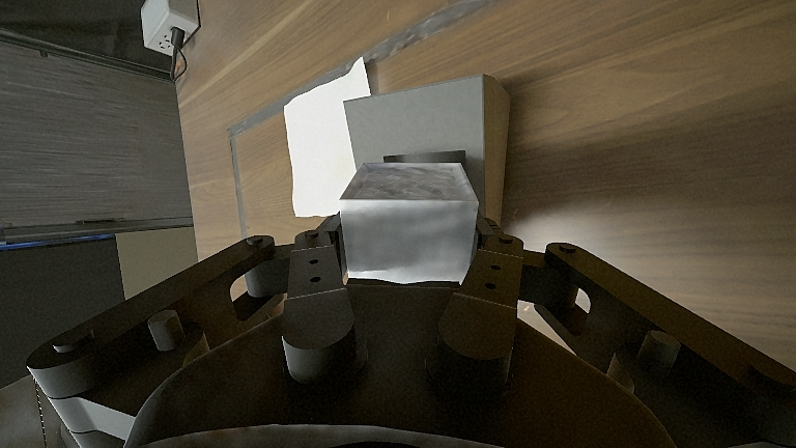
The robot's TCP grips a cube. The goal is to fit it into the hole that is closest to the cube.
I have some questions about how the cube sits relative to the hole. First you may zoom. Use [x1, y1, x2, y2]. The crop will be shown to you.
[250, 60, 500, 310]
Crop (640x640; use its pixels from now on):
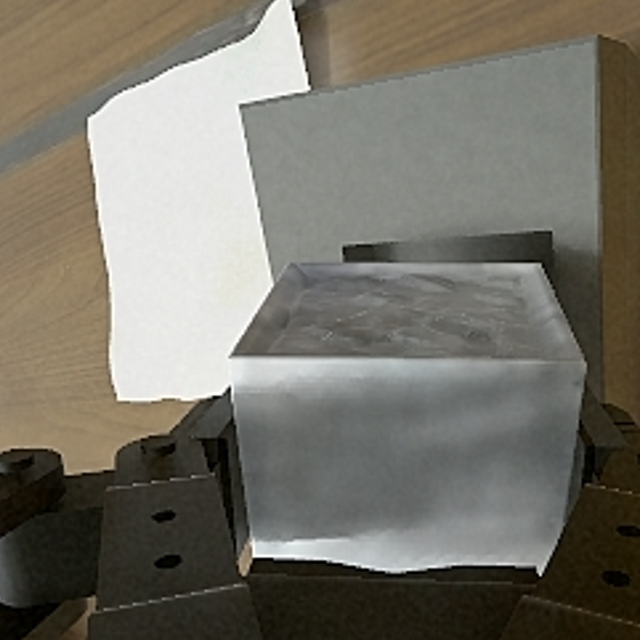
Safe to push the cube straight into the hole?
Not yet. Tilt the cube's rear end 22° left and 4° up in the image, pivoting on its leading end. Roll it 9° counterclockwise, as seen from its rear end. Move the cube 0.6 mm down in the image. Then slide it straight in.
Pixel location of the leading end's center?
(411, 371)
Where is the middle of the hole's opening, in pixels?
(449, 342)
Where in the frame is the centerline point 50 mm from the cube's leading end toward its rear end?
(403, 499)
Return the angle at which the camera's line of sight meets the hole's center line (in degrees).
27°
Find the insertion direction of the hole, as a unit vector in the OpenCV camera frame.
[0.44, -0.39, 0.81]
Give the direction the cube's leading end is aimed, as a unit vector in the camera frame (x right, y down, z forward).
[0.07, -0.49, 0.87]
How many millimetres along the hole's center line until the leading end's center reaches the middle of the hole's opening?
24.7 mm
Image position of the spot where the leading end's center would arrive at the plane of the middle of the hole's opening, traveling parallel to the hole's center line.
(450, 340)
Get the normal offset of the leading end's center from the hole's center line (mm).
0.6 mm
